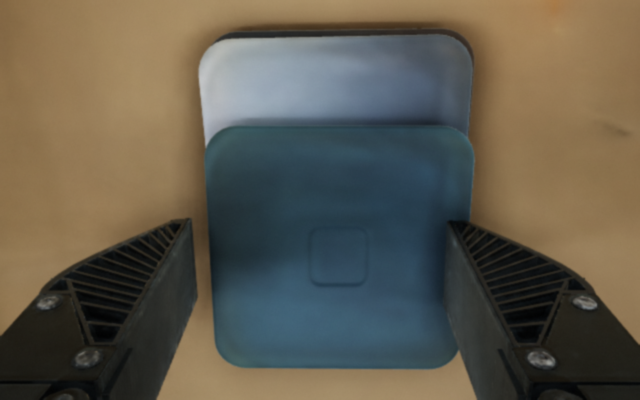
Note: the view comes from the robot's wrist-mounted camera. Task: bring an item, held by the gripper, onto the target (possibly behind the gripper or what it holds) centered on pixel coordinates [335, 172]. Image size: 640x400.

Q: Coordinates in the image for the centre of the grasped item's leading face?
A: (337, 252)

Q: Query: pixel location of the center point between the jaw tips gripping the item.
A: (337, 241)

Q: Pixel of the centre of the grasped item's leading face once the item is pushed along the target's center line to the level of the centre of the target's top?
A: (338, 244)

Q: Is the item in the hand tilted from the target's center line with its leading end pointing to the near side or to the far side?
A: far side

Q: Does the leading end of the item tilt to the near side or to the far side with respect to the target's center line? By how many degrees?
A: 5° to the far side

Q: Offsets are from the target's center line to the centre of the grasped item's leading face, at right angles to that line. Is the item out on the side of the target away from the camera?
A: Yes

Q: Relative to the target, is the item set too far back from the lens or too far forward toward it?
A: Too far back from the lens, 23 mm.

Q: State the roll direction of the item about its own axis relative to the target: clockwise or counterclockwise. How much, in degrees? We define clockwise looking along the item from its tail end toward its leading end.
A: 1° clockwise

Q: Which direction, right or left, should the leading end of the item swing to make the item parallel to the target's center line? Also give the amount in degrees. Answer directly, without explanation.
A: 1° right

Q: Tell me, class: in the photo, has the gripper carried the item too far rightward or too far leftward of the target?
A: It has carried it too far rightward.

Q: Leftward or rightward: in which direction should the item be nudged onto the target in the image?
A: Leftward

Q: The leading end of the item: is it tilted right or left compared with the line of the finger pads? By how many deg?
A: 0°
